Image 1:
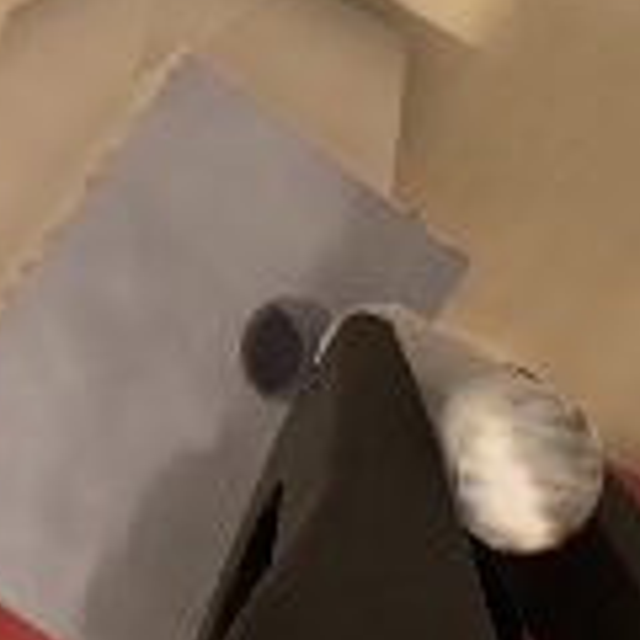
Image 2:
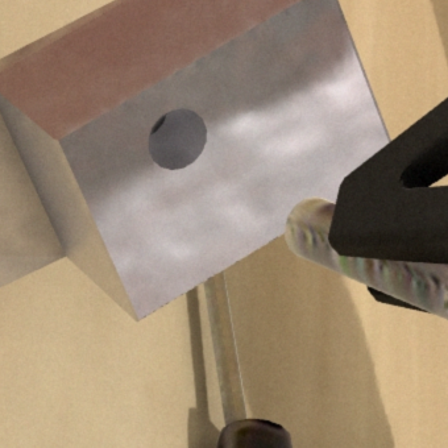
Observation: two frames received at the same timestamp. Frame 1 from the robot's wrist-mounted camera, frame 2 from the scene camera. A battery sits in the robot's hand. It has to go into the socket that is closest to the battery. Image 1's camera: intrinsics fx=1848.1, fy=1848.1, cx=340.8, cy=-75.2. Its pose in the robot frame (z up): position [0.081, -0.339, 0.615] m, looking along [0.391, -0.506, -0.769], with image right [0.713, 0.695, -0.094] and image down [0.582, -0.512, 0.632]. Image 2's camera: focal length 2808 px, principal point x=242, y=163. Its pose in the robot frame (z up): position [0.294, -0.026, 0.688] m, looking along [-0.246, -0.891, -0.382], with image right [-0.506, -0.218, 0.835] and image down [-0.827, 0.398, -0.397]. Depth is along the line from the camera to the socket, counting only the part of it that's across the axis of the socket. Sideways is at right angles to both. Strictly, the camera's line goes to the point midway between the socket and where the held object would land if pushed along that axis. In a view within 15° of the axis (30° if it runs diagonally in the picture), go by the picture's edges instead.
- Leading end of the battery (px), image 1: x=371, y=360
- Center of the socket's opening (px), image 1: x=291, y=349
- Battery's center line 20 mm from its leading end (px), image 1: x=431, y=402
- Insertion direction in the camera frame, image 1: [-0.28, 0.22, 0.93]
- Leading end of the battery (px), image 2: x=304, y=224
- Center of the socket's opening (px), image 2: x=177, y=139
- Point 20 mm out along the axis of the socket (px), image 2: x=226, y=177
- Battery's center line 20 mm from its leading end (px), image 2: x=377, y=254
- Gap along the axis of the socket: 41.6 mm
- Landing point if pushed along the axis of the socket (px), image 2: x=197, y=142
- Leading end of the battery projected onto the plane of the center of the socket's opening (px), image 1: x=256, y=360
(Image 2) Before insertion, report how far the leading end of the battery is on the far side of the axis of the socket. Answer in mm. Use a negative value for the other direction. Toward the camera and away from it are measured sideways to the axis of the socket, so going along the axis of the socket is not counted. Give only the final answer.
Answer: +3.7
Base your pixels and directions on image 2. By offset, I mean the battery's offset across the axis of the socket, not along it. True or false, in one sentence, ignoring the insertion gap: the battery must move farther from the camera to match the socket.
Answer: False, it must not move farther from the camera.
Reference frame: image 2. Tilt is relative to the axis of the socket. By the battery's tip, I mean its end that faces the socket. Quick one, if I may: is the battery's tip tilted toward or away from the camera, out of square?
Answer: Toward
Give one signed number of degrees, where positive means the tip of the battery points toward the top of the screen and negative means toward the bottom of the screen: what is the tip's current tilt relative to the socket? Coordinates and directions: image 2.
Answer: -9
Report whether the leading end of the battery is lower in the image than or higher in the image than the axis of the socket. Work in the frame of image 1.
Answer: Lower
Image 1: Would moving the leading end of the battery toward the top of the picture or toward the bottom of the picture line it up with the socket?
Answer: Up
